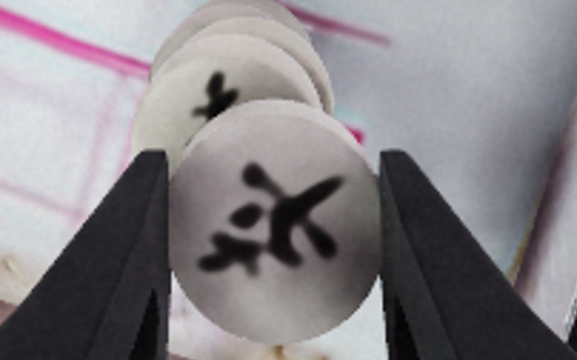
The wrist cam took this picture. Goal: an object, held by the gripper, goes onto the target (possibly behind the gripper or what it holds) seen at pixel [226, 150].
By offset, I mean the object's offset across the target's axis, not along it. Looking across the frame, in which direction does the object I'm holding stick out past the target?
To the right.
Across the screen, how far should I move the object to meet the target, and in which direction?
7 mm to the left
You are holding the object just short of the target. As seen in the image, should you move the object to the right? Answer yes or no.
No
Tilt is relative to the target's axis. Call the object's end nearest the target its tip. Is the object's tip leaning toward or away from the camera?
It's leaning away from the camera.
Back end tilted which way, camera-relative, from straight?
Toward the camera.
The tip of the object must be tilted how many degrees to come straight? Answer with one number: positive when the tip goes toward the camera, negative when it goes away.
+10°
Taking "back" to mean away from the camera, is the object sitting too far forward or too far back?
too far back
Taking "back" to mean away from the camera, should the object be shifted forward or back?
forward
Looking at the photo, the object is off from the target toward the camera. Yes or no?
No
